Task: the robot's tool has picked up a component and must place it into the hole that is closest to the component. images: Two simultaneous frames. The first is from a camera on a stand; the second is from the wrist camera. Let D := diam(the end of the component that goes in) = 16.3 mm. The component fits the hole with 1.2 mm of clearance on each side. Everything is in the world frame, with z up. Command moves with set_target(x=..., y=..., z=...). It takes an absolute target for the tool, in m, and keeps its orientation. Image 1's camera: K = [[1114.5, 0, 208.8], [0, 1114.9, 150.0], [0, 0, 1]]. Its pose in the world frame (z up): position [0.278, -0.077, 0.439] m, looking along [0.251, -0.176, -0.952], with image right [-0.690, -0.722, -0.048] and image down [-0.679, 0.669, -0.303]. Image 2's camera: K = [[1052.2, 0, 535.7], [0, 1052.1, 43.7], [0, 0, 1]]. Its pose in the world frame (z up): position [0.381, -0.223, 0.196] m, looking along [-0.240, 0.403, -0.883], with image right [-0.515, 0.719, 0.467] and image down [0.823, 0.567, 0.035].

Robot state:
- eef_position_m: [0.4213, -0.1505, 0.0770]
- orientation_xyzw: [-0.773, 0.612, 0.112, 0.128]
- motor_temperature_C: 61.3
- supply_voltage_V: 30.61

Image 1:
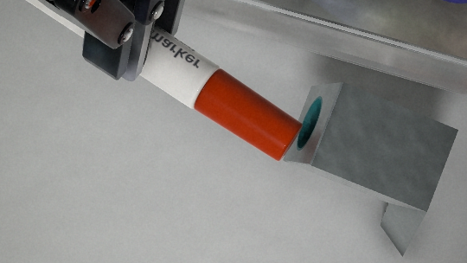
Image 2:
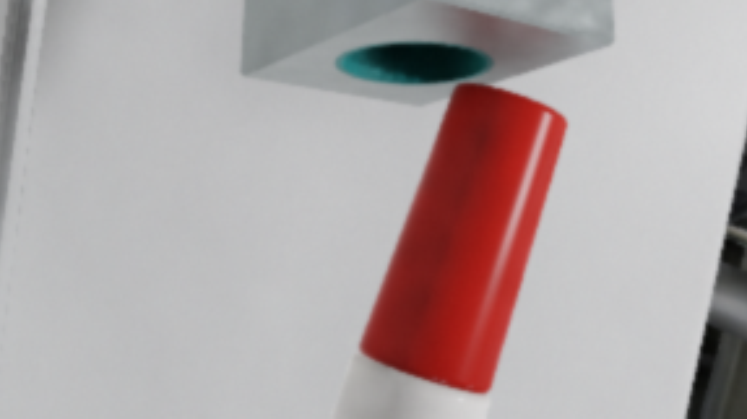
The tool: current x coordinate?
0.4213
